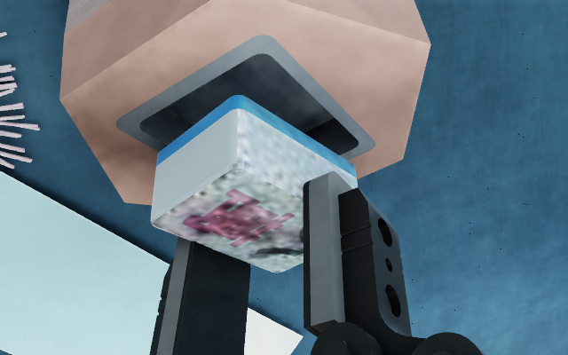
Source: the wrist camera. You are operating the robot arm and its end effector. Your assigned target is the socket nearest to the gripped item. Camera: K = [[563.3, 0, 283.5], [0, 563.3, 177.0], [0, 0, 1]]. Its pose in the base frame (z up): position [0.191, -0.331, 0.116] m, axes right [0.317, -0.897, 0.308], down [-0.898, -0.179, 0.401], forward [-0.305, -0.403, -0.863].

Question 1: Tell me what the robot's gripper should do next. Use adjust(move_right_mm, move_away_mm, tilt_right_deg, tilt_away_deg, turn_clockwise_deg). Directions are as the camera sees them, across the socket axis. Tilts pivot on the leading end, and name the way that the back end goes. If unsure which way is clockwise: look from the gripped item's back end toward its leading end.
adjust(0.4, -4.6, 6, 4, 12)
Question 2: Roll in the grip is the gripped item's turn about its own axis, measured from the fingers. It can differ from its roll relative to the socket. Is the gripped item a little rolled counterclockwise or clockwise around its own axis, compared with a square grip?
Counterclockwise
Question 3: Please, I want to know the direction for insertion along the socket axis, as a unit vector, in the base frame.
[0.56, 0.08, -0.82]
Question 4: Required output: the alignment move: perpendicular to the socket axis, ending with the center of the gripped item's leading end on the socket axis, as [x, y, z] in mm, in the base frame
[3.4, 1.9, 2.5]
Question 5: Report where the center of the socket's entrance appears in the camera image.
(257, 135)
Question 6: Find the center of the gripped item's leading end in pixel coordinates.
(259, 158)
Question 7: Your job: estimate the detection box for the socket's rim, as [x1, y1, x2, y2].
[133, 49, 363, 195]
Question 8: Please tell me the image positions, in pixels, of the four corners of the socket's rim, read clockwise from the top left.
(133, 125), (263, 49), (363, 144), (253, 195)
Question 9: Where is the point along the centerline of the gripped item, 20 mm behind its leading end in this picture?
(260, 225)
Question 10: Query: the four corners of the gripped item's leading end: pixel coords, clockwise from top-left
(153, 152), (237, 87), (359, 164), (275, 211)
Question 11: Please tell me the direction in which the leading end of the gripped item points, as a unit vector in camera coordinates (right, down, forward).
[-0.04, -0.83, 0.56]
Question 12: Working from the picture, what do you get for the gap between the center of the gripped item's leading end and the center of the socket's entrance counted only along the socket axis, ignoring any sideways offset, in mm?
4.1 mm
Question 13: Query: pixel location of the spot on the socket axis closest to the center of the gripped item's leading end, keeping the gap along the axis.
(259, 148)
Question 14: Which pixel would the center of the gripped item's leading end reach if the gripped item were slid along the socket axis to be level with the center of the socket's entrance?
(257, 145)
